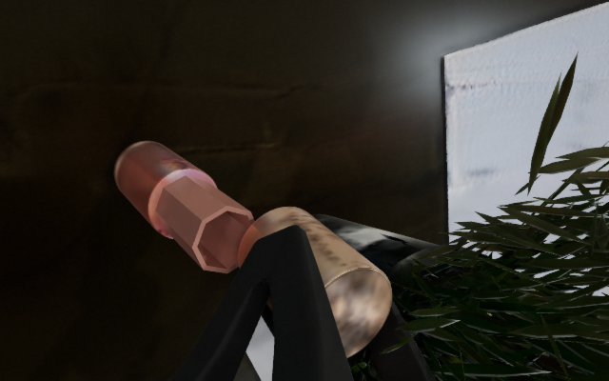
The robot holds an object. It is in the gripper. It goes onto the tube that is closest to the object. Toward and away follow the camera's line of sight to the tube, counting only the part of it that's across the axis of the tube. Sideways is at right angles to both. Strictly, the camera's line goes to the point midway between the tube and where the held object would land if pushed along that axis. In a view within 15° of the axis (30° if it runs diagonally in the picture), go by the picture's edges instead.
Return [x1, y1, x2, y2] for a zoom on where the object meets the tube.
[150, 141, 390, 381]
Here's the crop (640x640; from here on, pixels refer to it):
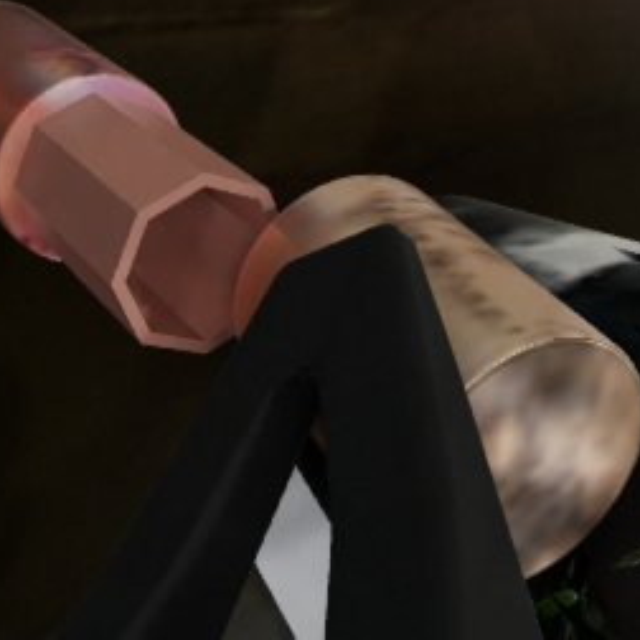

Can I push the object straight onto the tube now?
Not yet. Tilt the object's rear end 5° up in the image, pivoting on its leading end. Shift the object 7.5 mm down in the image and 10.9 mm closer to the camera. Then slide it straight on.
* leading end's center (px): [343, 283]
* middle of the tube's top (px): [205, 264]
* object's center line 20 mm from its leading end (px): [438, 377]
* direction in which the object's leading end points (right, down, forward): [-0.50, -0.36, 0.79]
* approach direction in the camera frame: [-0.55, -0.29, 0.79]
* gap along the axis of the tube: 6.7 mm
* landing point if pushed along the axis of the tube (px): [312, 260]
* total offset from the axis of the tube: 13.2 mm
